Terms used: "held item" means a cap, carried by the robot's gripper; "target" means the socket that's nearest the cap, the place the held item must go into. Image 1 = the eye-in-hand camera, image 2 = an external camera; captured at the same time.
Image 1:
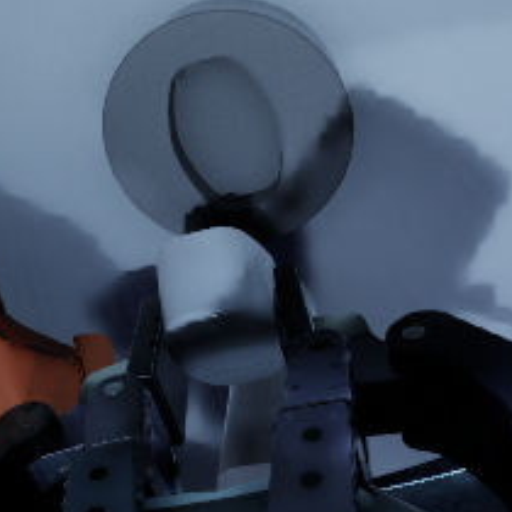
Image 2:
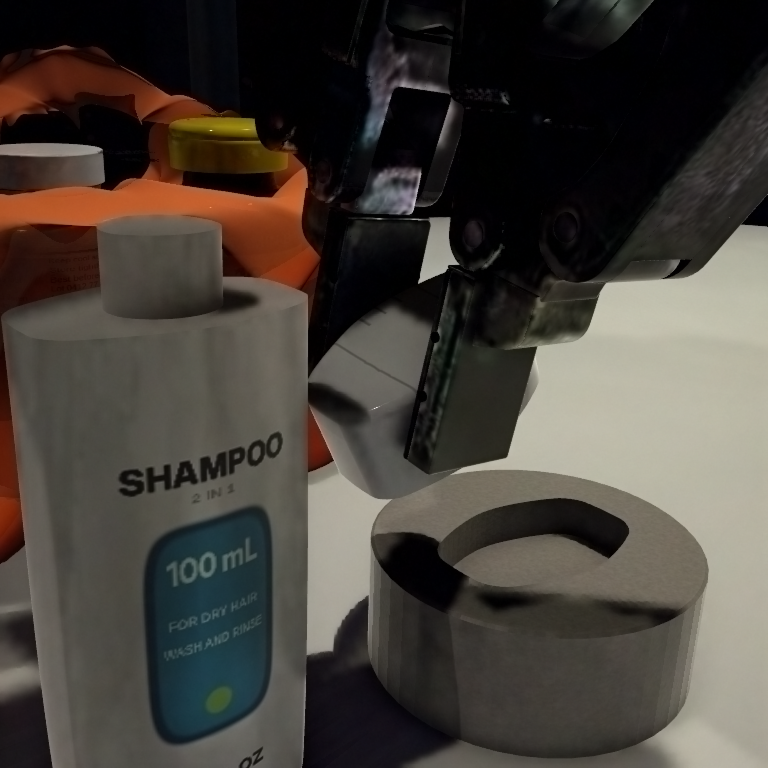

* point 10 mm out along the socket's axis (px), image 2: [539, 499]
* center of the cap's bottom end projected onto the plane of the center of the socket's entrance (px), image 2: [431, 561]
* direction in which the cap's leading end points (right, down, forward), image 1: [-0.13, -0.67, 0.73]

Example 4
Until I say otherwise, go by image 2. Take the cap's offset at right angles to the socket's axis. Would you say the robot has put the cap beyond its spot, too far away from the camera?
No

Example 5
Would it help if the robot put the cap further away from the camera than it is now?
Yes

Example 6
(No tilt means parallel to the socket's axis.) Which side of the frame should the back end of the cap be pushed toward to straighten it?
Right

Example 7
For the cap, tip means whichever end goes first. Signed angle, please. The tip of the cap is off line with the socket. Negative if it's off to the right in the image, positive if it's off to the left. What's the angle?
-13.9°
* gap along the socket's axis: 34.0 mm
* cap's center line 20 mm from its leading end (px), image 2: [415, 345]

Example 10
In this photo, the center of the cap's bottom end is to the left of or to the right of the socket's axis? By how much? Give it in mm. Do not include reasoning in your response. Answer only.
left, 22.9 mm

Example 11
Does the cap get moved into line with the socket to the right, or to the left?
right
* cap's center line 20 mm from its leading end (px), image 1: [229, 346]
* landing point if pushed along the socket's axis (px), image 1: [229, 218]
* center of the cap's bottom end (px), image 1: [218, 278]
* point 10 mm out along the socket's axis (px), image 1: [222, 149]
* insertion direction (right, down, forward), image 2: [-0.03, 0.94, 0.34]

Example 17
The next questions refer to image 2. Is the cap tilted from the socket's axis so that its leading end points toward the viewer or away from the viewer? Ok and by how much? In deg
away, 24.3°

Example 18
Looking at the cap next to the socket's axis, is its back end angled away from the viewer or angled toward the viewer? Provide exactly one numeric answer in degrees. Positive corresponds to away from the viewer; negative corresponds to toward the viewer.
-24.3
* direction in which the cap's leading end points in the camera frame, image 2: [0.27, 0.72, 0.64]
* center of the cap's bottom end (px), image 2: [439, 417]
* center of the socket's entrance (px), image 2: [535, 538]
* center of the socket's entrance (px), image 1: [225, 137]

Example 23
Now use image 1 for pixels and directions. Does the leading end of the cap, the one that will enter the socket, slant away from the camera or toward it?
toward

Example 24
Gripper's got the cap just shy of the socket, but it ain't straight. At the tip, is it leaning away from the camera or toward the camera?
Toward
